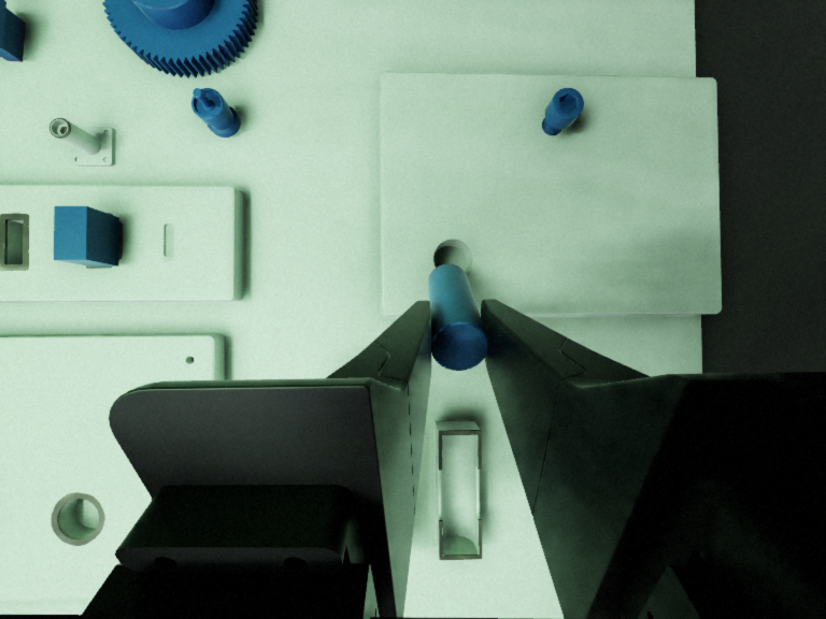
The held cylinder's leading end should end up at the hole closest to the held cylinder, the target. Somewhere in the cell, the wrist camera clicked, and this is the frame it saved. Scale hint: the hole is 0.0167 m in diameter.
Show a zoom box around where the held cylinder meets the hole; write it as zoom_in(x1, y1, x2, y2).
zoom_in(330, 70, 600, 340)
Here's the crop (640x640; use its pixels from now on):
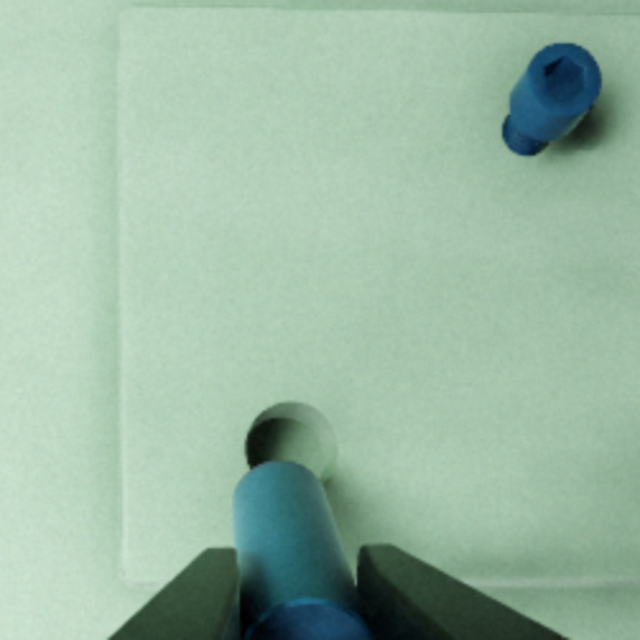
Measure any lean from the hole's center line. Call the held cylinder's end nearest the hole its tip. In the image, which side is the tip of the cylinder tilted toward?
Right
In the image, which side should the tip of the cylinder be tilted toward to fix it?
Left
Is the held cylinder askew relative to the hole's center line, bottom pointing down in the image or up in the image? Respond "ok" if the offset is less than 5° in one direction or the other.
Up
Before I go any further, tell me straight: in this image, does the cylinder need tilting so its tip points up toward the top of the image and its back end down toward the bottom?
No
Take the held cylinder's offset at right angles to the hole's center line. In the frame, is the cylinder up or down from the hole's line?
It's down from the line in the frame.
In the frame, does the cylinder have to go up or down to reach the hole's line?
It has to go up in the frame.
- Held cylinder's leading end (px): (278, 504)
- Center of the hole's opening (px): (292, 448)
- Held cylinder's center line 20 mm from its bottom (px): (287, 553)
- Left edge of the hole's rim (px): (245, 447)
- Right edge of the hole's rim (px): (338, 448)
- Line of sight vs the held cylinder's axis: 22°
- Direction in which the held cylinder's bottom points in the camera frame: [0.02, -0.44, 0.90]
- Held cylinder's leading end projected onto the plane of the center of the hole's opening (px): (272, 508)
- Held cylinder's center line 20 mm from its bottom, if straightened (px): (296, 490)
